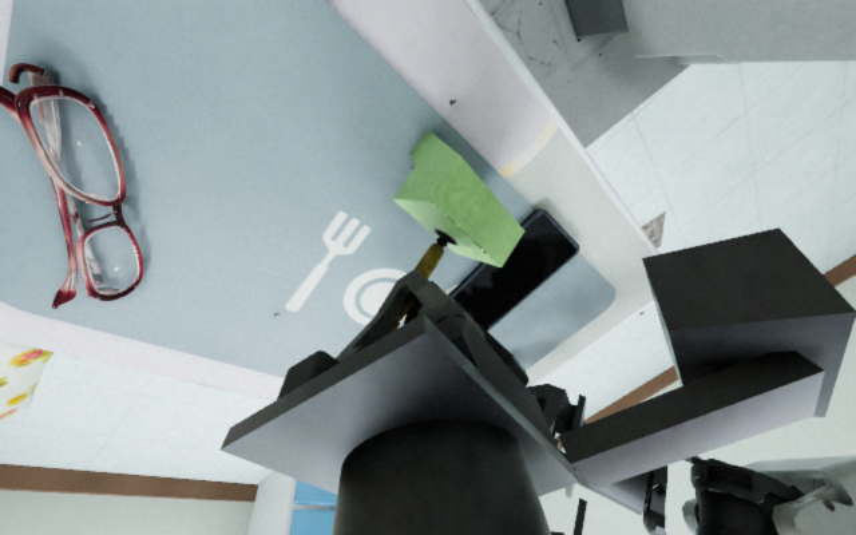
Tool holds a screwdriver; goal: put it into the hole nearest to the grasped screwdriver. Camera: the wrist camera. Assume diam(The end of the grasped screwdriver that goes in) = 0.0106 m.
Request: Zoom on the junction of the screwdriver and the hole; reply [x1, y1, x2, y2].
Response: [350, 160, 490, 300]
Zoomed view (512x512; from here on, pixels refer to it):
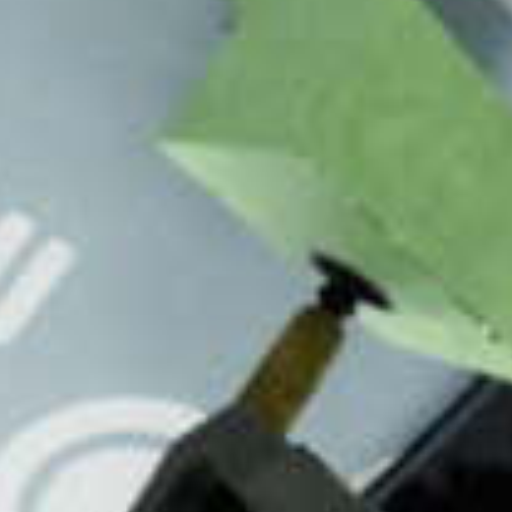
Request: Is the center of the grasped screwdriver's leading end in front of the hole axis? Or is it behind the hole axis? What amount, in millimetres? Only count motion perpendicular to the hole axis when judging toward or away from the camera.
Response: Hard to tell from this view: probably between 2.0 mm behind and 19.0 mm behind. A closer look or another angle would help.
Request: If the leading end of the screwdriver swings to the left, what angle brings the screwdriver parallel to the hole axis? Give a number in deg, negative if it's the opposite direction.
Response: -0.5
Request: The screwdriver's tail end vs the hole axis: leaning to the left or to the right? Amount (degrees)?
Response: Right, 0.5 degrees
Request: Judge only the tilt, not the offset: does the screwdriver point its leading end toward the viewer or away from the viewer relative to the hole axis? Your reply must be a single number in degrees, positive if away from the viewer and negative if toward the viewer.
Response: +20.8
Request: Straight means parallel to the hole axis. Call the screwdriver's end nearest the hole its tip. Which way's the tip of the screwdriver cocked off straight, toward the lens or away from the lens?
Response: Away
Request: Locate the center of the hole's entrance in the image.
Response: [350, 282]
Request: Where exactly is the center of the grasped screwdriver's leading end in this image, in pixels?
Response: [339, 296]
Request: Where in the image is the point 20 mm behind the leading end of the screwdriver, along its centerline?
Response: [286, 377]
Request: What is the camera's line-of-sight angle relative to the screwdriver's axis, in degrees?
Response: 57.4 degrees
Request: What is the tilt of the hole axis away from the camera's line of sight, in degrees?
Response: 77.2 degrees
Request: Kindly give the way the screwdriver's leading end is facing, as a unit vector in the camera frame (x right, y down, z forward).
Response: [0.49, -0.75, 0.45]
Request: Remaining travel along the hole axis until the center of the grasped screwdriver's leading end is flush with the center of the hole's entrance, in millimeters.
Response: 1.2 mm
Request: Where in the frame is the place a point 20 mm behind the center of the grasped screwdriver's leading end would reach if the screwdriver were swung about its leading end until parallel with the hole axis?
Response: [279, 387]
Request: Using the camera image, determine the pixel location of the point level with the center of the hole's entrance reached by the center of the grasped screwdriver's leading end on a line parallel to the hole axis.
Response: [343, 290]
